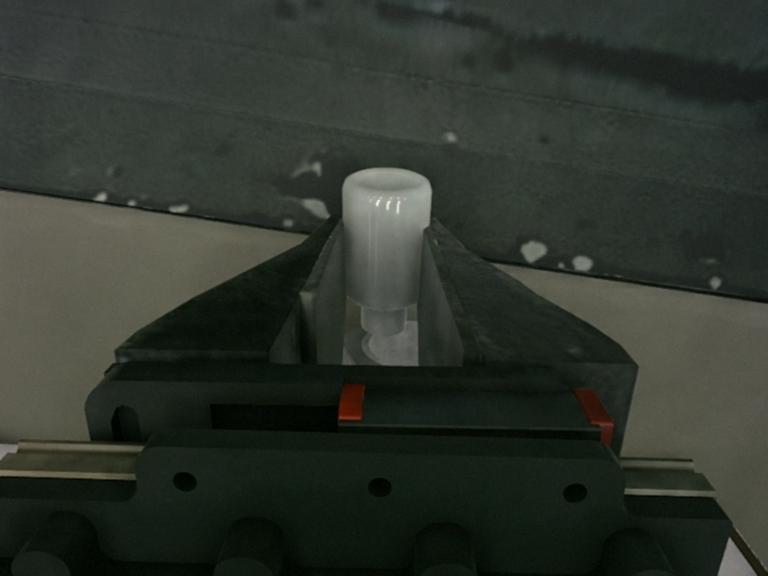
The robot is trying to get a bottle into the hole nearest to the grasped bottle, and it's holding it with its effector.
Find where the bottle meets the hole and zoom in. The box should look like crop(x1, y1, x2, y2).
crop(260, 130, 540, 410)
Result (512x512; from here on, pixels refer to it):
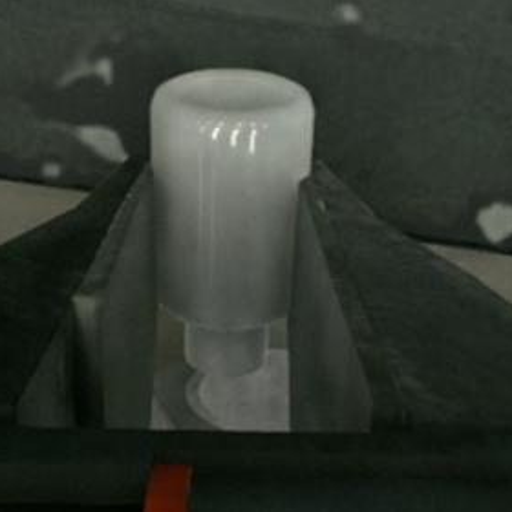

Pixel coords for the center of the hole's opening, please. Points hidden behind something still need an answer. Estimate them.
[280, 391]

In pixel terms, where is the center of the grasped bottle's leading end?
[226, 354]

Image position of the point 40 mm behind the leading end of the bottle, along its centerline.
[233, 90]

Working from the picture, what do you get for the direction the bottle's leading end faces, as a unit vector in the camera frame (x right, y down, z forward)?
[-0.02, 0.87, 0.50]

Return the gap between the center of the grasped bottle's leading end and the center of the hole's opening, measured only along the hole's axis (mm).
7 mm

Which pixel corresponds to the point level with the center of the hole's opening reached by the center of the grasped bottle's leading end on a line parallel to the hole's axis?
[225, 396]

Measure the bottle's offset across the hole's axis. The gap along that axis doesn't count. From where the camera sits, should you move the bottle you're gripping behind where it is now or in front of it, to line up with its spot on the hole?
Behind

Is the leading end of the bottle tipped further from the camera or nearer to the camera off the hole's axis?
Further

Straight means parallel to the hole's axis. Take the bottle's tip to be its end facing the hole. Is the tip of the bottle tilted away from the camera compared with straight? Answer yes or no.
yes

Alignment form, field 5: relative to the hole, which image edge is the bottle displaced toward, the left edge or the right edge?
Left edge

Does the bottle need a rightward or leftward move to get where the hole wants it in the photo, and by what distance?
Rightward, 8 mm
